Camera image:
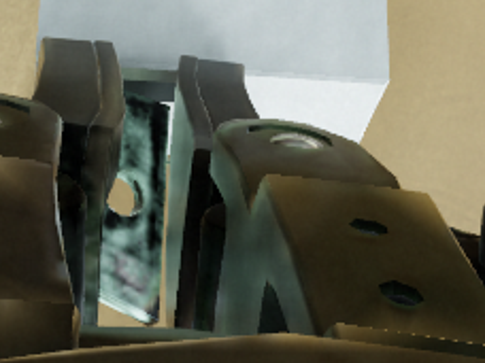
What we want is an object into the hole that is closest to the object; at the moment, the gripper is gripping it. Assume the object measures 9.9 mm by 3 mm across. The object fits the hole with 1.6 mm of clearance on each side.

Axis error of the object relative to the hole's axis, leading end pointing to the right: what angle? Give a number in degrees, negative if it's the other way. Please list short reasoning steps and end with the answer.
Leading end at (128, 89)
20 mm back along its center line: (117, 264)
If it were straight, that would be at (119, 263)
The difference has a component of 1.4 px to the left
At about 9.27 px/mm, that's 1.4 / 9.27 = 0.2 mm
Its back end leans asin(0.2 / 20) = 1° that way, so its leading end points to the right
Answer: 1
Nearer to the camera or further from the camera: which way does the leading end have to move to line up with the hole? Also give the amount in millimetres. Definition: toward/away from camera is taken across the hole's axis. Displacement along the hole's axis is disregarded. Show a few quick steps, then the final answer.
Leading end at (128, 89), hole at (126, 89)
Gap along the axis ≈ 1.0 mm
Pushed straight in, it lands at (128, 80)
Its miss has a component of 8.8 px nearer to the camera
Scale that way ≈ 3.25 px/mm
Offset = 8.8 / 3.25 = 2.7 mm
Answer: 2.7 mm further
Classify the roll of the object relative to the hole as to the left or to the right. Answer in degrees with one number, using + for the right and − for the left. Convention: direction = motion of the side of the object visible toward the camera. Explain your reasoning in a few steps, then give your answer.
Across its leading end, its midline runs from (88, 80) to (166, 97)
Matched to the hole, that would run from (85, 85) to (170, 92)
So it's rolled about 21° to the right
Answer: 21
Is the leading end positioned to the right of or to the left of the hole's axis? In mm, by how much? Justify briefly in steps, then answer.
Leading end at (128, 89), hole at (126, 89)
Gap along the axis ≈ 1.0 mm
Pushed straight in, it lands at (128, 80)
Its miss has a component of 2.0 px to the right
Scale that way ≈ 8.67 px/mm
Offset = 2.0 / 8.67 = 0.2 mm
Answer: 0.2 mm right
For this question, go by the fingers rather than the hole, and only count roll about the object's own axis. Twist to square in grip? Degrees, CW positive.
-20°
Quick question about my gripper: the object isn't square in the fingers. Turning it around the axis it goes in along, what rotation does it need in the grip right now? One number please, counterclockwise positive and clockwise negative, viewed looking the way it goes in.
20°
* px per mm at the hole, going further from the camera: 3.2
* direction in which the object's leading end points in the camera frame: [0.07, -0.86, 0.50]
